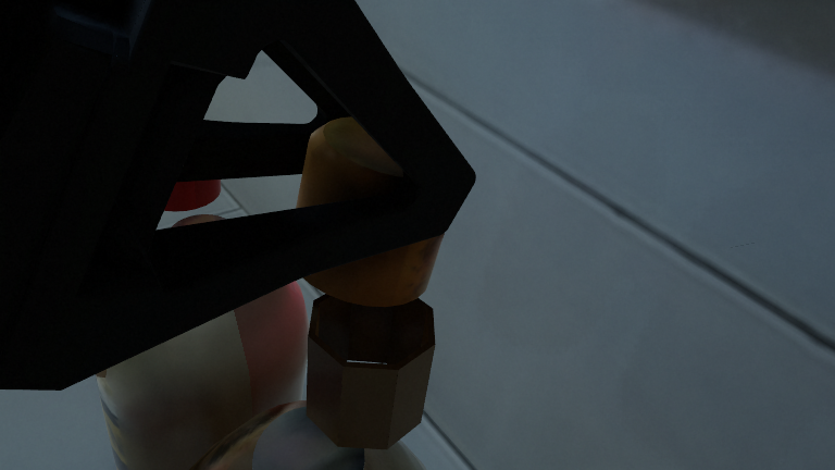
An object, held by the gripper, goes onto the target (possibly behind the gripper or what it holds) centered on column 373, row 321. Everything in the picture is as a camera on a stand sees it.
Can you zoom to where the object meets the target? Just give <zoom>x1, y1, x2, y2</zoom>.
<zoom>220, 120, 530, 430</zoom>
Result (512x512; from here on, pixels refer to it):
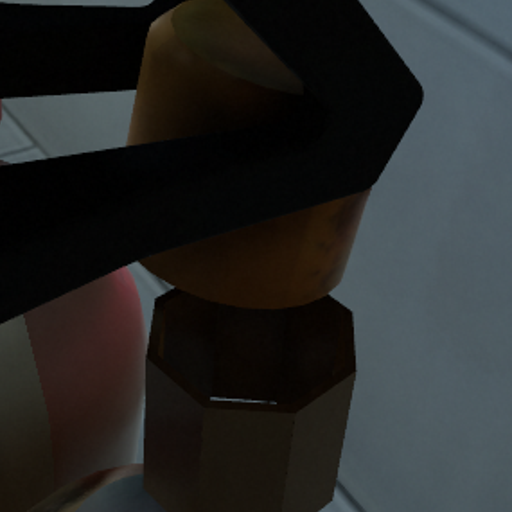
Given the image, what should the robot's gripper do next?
Tilt the object's top 9.6° left and 6.1° towards the camera, pivoting on its lower end. Shift the object 4.0 mm right and 15.5 mm towards the camera. Then push it straight on.
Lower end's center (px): (232, 232)
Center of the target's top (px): (253, 333)
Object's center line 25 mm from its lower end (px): (278, 73)
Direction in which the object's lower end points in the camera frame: [-0.28, 0.83, 0.48]
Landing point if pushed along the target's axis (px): (230, 254)
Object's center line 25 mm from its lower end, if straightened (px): (245, 77)
